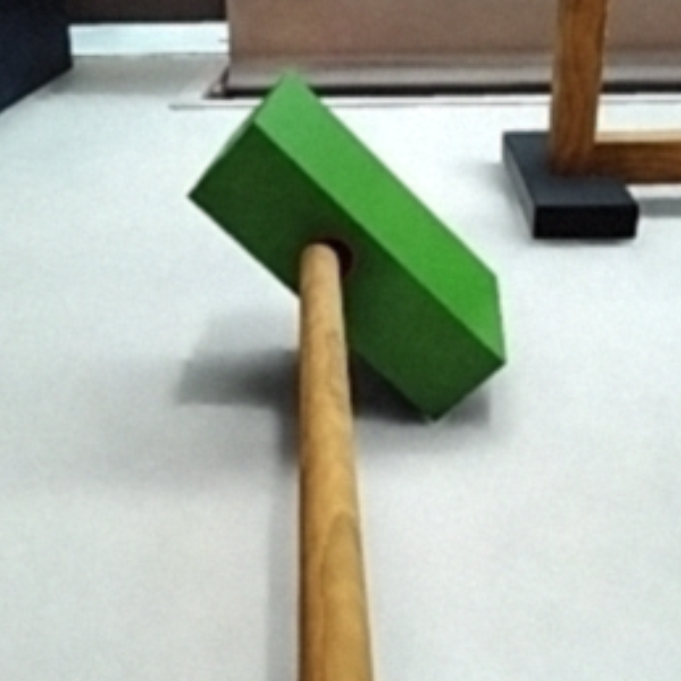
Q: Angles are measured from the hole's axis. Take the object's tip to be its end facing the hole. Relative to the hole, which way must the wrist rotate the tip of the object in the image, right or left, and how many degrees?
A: Right, 6.9 degrees
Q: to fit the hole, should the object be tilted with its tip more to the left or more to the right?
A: right
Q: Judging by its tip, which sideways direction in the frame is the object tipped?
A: Left
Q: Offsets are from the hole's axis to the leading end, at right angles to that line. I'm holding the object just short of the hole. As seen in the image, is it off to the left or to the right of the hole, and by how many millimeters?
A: To the left, 2.4 mm
